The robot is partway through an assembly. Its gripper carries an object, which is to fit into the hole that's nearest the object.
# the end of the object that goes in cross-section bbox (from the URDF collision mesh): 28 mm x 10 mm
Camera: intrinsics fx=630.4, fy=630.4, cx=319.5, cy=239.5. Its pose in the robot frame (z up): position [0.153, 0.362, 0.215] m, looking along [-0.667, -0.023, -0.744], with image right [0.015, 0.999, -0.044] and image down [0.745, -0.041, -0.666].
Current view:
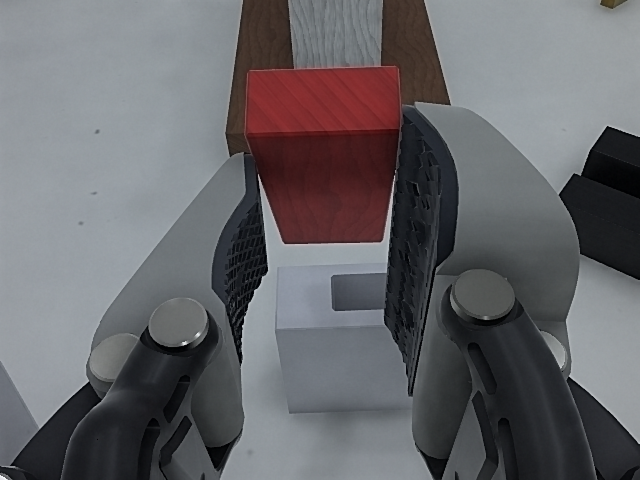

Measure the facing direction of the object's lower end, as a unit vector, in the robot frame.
[-0.36, 0.01, -0.93]
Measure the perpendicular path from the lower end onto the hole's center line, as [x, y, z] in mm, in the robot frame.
[-1.9, 15.0, 0.0]
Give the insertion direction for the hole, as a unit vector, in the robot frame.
[0.00, 0.00, -1.00]
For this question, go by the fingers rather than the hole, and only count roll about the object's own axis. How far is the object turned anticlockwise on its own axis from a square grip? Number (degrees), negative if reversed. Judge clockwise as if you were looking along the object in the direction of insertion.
0
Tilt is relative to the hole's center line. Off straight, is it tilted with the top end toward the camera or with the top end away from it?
Top toward
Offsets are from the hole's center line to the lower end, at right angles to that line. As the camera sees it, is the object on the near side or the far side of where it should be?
the near side
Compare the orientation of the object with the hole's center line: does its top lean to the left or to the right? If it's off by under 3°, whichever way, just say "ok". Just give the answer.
ok
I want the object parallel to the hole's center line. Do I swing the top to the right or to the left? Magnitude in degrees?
1° left
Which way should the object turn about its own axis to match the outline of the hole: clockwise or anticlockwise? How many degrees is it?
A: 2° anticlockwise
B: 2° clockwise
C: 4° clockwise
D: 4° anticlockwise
A
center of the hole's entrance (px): x=382, y=290
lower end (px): x=332, y=235
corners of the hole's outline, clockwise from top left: x=330, y=274, x=430, y=270, x=437, y=307, x=331, y=311
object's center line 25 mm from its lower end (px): x=329, y=198
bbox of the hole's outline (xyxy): [330, 270, 437, 311]
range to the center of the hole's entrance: 20.1 cm
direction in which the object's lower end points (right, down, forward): [0.05, 0.35, 0.93]
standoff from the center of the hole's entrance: 28.9 mm
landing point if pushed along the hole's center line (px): x=335, y=297
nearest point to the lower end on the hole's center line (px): x=385, y=228
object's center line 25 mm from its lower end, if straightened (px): x=329, y=168
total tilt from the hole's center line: 21°
